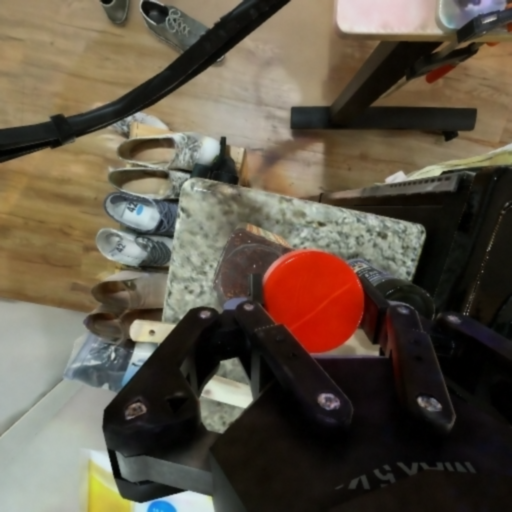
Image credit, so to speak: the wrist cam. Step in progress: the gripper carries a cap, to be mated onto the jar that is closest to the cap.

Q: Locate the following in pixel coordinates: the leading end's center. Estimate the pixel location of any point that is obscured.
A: (305,295)
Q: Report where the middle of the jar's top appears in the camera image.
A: (256,289)
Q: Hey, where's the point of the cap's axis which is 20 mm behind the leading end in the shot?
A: (312,303)
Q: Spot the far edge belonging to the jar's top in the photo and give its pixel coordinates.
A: (267,326)
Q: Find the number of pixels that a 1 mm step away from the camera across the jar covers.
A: 1.5
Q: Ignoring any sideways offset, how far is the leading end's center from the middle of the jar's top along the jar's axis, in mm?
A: 6 mm
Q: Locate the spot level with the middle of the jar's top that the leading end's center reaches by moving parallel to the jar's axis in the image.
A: (303,292)
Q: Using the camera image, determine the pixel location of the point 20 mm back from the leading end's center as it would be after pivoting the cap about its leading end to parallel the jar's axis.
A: (312,307)
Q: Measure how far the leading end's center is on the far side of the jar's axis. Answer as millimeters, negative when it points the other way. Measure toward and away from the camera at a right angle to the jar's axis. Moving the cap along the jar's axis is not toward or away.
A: 10
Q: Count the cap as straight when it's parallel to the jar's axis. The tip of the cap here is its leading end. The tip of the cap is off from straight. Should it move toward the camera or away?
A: toward
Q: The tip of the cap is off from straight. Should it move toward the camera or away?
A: toward
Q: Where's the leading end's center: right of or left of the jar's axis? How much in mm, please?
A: Right, 28 mm
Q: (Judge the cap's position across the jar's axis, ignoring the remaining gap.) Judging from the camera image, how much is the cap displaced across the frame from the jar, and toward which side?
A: 28 mm toward the right
